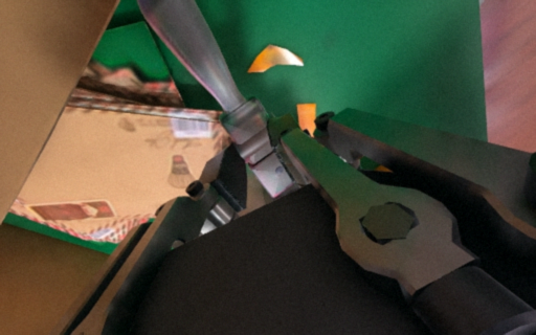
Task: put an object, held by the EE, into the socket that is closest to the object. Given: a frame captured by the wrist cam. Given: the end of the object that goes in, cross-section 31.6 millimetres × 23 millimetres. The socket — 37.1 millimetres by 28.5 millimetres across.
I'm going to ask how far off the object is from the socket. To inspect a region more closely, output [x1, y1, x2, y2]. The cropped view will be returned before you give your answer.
[140, 70, 370, 300]
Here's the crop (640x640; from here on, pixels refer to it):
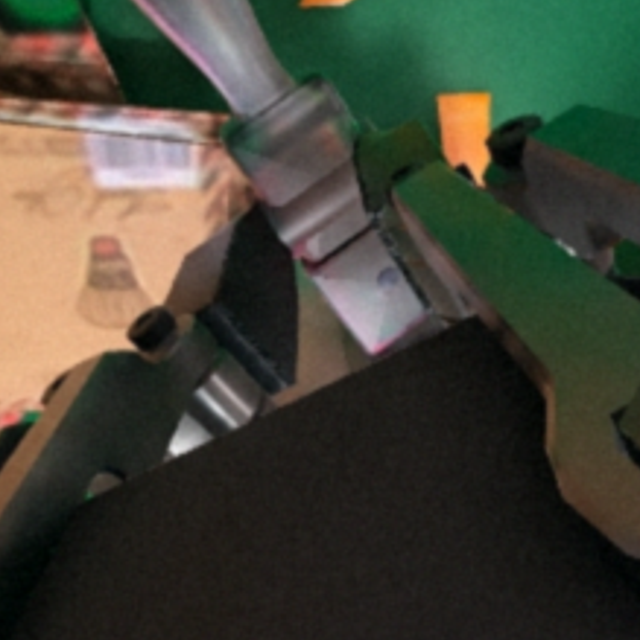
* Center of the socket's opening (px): (410, 300)
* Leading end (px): (403, 305)
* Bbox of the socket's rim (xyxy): [348, 243, 486, 364]
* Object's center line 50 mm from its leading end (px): (307, 162)
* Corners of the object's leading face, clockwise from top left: (347, 318), (431, 258), (468, 291), (372, 359)
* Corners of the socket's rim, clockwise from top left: (348, 300), (453, 243), (486, 300), (362, 364)
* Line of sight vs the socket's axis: 50°
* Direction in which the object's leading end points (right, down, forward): [0.50, 0.71, 0.50]
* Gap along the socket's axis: 2 mm
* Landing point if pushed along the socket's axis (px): (406, 309)

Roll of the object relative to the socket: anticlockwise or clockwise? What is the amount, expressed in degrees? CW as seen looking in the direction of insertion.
Anticlockwise, 12°

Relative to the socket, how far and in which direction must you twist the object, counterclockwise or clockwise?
Twist it 12° clockwise.

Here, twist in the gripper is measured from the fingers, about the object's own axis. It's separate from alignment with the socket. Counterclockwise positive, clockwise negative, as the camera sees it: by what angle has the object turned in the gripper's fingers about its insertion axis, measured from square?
14°

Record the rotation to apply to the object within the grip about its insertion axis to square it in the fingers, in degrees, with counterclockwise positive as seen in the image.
-14°

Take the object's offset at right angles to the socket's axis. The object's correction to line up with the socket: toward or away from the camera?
Away

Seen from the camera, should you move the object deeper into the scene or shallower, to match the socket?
Deeper

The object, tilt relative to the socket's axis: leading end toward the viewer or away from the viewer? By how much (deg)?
Toward, 3°

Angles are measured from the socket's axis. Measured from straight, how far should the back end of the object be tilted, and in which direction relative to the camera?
3°, toward the camera
